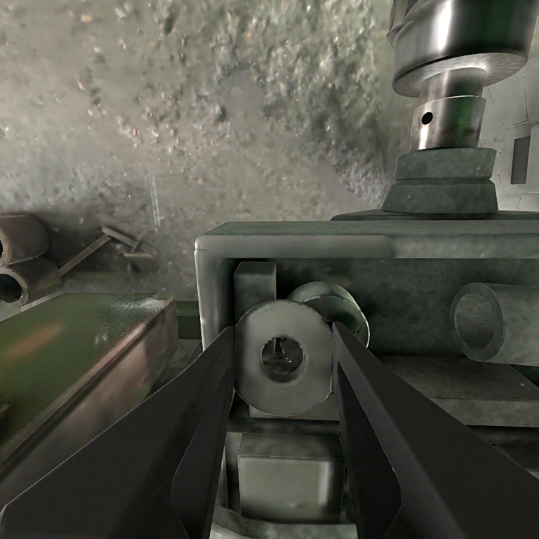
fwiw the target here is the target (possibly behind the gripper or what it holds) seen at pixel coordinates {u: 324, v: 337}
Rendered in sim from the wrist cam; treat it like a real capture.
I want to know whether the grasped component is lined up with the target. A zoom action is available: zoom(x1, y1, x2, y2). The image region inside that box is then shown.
zoom(150, 170, 410, 430)
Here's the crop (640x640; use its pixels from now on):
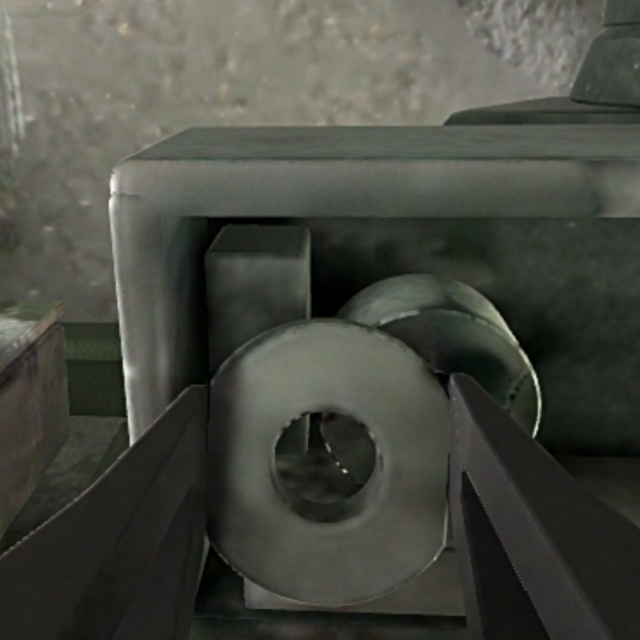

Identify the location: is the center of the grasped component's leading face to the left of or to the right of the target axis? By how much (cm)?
1.89 cm left

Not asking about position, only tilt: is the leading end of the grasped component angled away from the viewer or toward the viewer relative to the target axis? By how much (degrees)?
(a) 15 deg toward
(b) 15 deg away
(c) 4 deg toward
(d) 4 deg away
b

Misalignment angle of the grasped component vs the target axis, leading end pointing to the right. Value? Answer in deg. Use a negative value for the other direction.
-2

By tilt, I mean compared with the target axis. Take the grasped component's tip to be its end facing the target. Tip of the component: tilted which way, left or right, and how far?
2° to the left
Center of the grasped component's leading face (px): (325, 451)
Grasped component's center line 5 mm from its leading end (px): (325, 461)
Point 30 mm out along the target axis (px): (458, 525)
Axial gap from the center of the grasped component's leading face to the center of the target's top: 0.92 cm
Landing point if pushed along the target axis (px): (326, 423)
